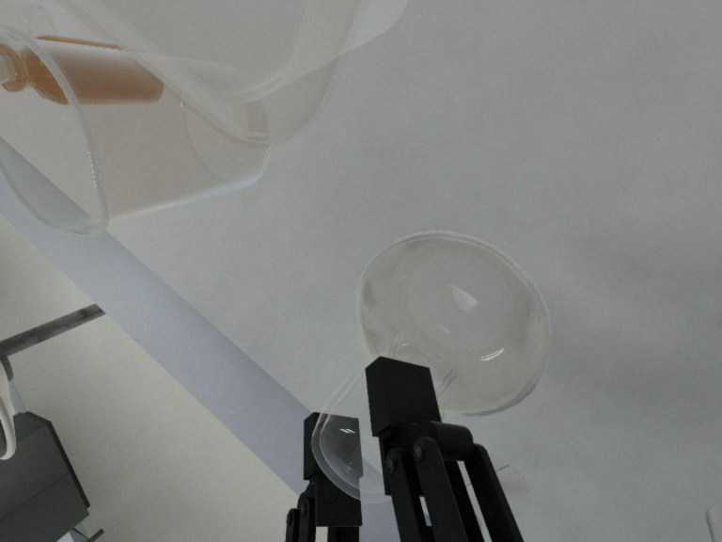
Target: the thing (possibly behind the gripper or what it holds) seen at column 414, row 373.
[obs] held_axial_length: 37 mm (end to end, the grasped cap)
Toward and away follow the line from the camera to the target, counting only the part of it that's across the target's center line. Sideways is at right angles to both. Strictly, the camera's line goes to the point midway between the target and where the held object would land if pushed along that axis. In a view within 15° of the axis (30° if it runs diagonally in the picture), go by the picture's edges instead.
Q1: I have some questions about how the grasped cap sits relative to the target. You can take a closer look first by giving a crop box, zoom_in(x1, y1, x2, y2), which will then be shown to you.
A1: zoom_in(300, 280, 520, 500)
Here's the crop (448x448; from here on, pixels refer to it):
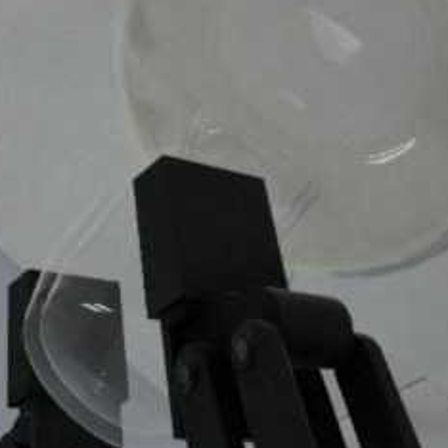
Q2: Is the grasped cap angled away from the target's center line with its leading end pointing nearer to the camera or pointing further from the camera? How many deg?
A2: nearer, 1°
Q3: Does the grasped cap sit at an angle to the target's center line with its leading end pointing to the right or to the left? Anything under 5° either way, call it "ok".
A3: ok
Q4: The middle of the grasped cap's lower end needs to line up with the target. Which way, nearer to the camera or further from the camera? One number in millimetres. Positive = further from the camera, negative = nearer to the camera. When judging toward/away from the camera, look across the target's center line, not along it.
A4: -2.1
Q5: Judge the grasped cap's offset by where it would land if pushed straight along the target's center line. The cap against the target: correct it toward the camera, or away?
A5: toward the camera
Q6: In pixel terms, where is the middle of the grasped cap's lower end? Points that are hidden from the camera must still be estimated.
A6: (203, 227)
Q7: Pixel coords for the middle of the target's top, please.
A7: (233, 190)
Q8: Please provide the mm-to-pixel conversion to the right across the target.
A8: 5.6
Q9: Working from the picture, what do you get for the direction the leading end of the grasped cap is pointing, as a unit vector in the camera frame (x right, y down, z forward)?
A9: [0.49, -0.34, 0.80]
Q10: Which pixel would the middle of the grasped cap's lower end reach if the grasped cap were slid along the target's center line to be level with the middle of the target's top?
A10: (224, 194)
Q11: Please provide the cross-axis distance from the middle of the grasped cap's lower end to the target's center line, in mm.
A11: 2.3 mm
